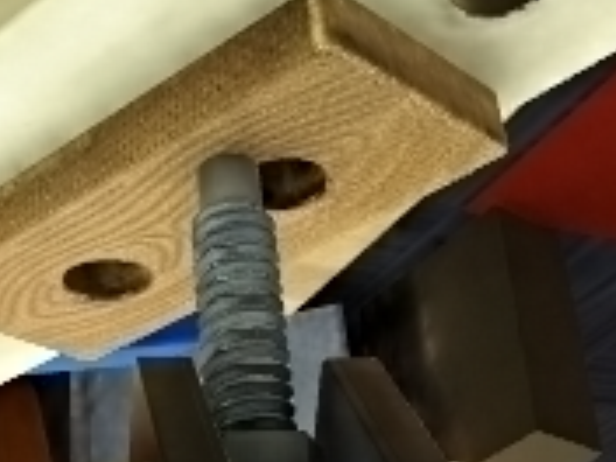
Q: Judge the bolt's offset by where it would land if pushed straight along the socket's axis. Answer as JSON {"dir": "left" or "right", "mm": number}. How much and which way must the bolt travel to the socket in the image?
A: {"dir": "right", "mm": 7.1}

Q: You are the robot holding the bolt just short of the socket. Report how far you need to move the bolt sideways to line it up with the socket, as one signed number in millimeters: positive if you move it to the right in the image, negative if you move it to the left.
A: +7.1 mm

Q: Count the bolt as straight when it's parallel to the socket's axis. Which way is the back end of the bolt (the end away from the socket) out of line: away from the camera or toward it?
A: Toward it

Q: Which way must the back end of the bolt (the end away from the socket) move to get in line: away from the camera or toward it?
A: Away from the camera

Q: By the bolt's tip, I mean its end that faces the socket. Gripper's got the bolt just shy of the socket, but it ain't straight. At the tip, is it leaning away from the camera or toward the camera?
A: Away

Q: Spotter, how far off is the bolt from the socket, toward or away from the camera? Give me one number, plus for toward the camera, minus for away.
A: +6.8 mm
